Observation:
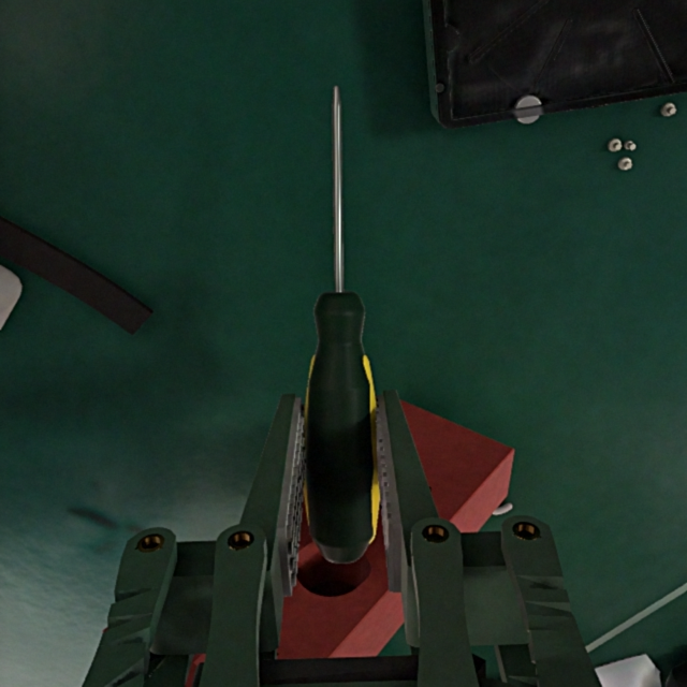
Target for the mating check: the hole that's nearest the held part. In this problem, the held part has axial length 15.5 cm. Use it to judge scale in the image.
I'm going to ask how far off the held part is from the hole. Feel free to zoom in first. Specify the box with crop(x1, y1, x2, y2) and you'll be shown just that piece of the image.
crop(130, 267, 550, 687)
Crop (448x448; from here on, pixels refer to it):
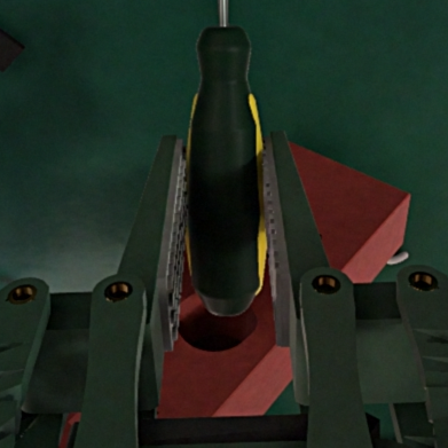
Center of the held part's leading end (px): (227, 308)
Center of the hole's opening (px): (215, 318)
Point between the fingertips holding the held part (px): (224, 169)
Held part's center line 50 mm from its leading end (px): (225, 162)
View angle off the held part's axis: 59.8°
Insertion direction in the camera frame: [0.01, 0.87, 0.49]
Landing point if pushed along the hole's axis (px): (227, 313)
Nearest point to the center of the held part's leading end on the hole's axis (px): (214, 313)
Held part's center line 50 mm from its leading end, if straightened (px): (224, 188)
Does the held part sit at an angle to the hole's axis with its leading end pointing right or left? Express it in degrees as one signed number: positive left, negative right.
0.7
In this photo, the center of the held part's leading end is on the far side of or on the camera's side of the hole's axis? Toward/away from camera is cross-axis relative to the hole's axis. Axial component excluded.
Far side
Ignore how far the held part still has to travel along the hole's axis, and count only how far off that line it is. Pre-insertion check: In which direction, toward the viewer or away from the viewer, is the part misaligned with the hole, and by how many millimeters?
Away from the viewer, 2 mm
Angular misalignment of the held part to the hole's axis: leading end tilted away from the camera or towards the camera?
Towards
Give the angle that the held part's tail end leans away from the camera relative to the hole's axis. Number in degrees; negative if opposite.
18.8
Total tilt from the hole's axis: 18.8°
